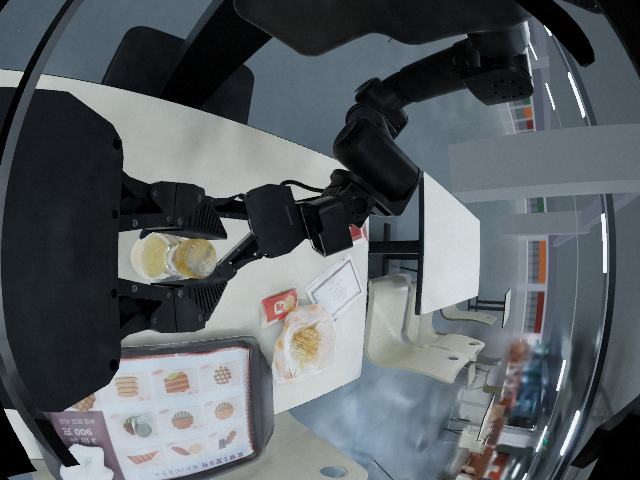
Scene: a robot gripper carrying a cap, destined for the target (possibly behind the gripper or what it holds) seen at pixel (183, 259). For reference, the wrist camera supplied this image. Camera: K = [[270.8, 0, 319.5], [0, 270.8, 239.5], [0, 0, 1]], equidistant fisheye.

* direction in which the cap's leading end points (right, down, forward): [-0.87, 0.04, 0.49]
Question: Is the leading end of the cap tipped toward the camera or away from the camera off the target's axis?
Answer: toward
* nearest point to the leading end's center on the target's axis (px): (190, 259)
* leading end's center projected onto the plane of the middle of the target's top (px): (183, 258)
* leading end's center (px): (190, 258)
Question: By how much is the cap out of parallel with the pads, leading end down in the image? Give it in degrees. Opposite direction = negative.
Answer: -1
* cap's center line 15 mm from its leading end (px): (201, 258)
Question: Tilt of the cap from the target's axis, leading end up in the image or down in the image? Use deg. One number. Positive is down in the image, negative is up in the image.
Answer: +1
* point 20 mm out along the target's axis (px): (191, 259)
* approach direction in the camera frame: [-0.72, 0.05, 0.70]
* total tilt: 15°
